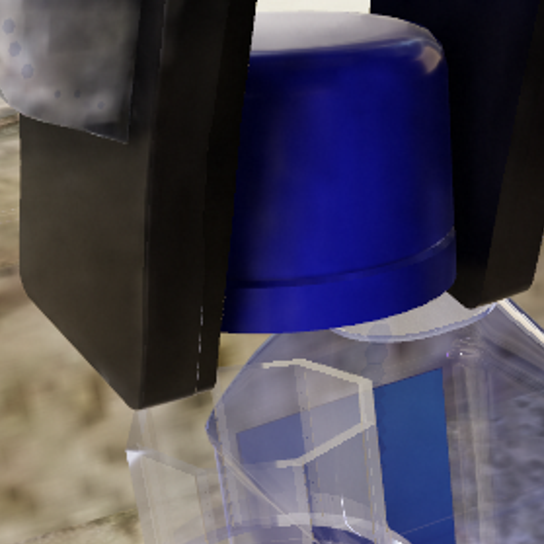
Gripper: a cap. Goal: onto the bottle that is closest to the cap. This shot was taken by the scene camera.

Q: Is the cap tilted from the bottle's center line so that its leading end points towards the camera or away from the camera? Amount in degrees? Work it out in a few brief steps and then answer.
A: If it were straight, the cap would be seen about 69° from end-on
It's seen about 73° from end-on
Its back end leans 73 - 69 = 4° away from the camera, so its leading end points towards the camera
=> Towards, 4°
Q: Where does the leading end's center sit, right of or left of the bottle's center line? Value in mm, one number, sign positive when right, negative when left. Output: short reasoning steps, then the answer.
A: Leading end at (287, 277), bottle at (252, 413)
Gap along the axis ≈ 15.6 mm
Pushed straight on, it lands at (306, 425)
Its miss has a component of 51.5 px right
Scale that way ≈ 10.12 px/mm
Offset = 51.5 / 10.12 = 5.1 mm
=> 5.1
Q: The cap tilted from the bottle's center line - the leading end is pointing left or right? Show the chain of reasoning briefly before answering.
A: Leading end at (287, 277)
20 mm back along its center line: (271, 58)
If it were straight, that would be at (259, 62)
The difference has a component of 12.5 px right
At about 11.48 px/mm, that's 12.5 / 11.48 = 1.1 mm
Its back end leans asin(1.1 / 20) = 3° that way, so its leading end points left
=> Left
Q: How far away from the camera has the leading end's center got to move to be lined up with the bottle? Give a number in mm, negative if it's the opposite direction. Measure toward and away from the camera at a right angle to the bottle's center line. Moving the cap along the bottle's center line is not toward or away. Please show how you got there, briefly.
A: Leading end at (287, 277), bottle at (252, 413)
Gap along the axis ≈ 15.6 mm
Pushed straight on, it lands at (306, 425)
Its miss has a component of 19.6 px towards the camera
Scale that way ≈ 4.42 px/mm
Offset = 19.6 / 4.42 = 4.4 mm
=> 4.4
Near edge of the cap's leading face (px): (298, 332)
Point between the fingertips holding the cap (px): (283, 290)
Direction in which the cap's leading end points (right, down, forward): [0.02, 0.91, 0.41]
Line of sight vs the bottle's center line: 64°
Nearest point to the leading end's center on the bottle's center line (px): (231, 268)
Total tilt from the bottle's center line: 5°
